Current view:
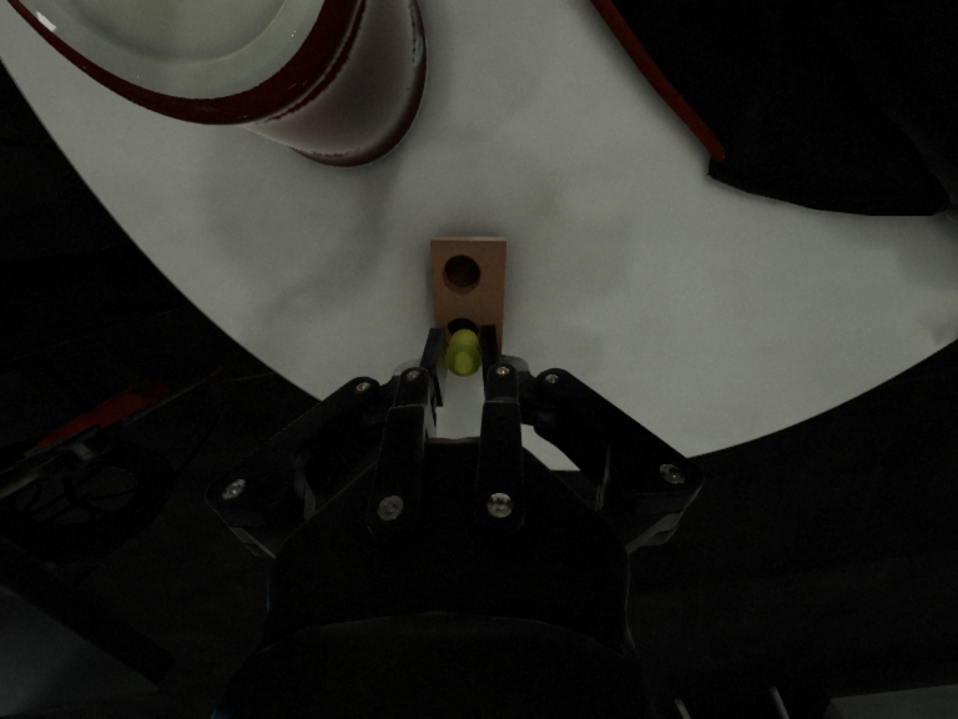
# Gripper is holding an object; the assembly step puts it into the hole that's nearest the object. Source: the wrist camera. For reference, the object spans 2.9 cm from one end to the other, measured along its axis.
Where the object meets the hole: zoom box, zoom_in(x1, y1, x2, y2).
zoom_in(380, 250, 510, 380)
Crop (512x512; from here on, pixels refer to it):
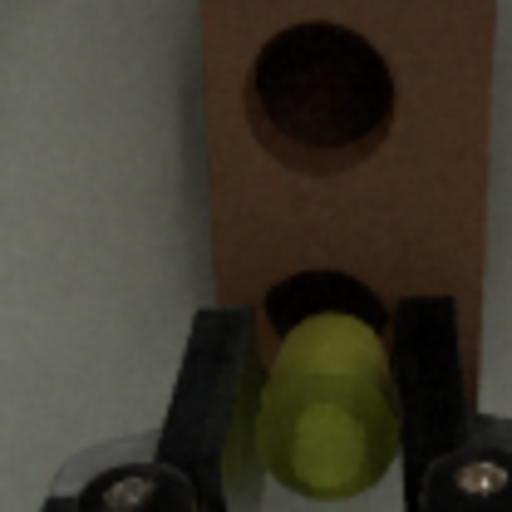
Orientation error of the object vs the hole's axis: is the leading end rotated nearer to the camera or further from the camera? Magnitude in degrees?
1° nearer
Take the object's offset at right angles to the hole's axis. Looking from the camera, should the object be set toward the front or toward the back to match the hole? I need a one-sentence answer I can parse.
It should be set toward the front.
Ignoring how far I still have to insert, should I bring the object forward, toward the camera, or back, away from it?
I should bring it forward.
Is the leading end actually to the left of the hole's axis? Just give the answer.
no
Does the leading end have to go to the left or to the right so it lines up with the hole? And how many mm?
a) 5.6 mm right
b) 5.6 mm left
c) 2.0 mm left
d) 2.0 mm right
c
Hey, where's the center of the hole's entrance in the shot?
(322, 337)
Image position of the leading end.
(333, 363)
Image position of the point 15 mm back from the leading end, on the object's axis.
(329, 408)
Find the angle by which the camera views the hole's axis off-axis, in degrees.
21
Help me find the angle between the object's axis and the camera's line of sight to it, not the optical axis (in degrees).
23
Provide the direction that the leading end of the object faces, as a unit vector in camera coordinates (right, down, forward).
[-0.01, -0.44, 0.90]
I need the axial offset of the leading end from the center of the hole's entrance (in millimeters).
2.5
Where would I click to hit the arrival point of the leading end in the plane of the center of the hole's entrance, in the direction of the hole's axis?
(334, 356)
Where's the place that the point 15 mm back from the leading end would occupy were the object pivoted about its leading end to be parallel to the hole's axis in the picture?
(328, 406)
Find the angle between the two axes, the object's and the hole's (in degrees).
1
